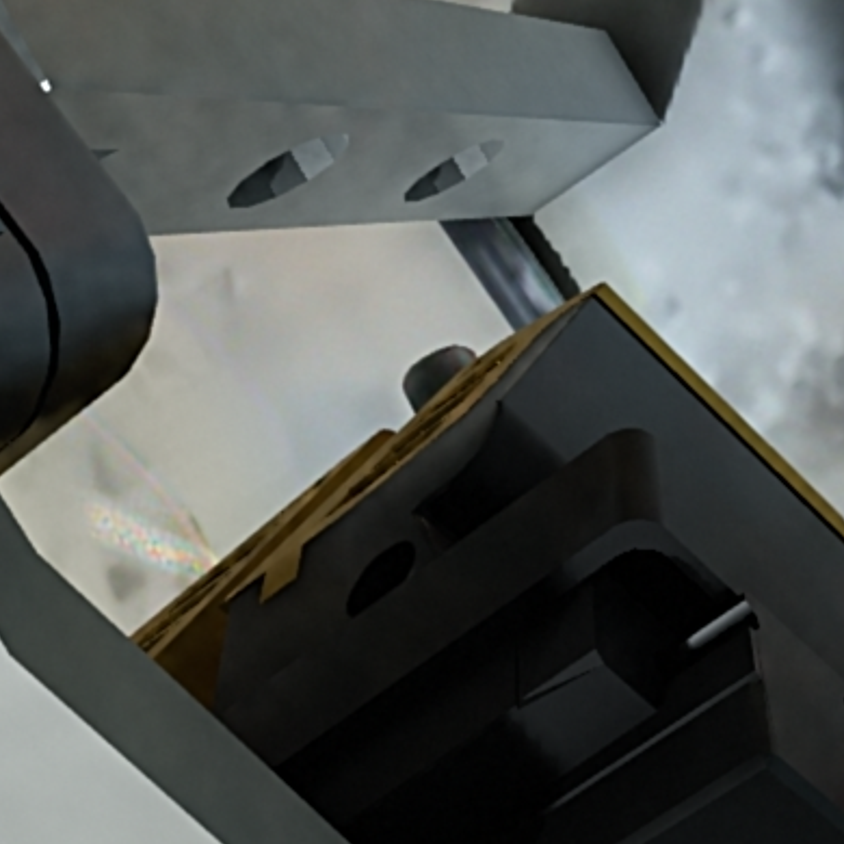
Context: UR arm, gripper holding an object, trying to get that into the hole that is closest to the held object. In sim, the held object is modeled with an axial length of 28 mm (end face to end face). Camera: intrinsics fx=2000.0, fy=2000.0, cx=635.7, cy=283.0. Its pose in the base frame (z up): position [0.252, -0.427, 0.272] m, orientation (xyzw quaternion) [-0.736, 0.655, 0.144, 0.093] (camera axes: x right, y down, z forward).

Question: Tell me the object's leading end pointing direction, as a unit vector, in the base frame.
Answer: [0.73, 0.66, -0.19]
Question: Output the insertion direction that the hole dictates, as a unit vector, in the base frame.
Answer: [0.78, 0.63, 0.00]
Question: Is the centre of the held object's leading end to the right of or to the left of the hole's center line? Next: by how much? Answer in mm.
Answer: right, 3 mm
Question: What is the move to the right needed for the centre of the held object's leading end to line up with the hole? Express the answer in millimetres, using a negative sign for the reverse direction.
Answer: -3
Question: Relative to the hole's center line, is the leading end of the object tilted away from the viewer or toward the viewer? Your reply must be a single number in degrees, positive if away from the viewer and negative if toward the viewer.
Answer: 11
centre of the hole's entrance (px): (288, 171)
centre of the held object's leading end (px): (434, 363)
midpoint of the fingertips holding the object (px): (466, 423)
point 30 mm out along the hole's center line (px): (432, 421)
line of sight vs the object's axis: 70°
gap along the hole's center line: 25 mm
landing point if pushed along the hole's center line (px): (313, 155)
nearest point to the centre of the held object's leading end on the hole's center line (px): (408, 379)
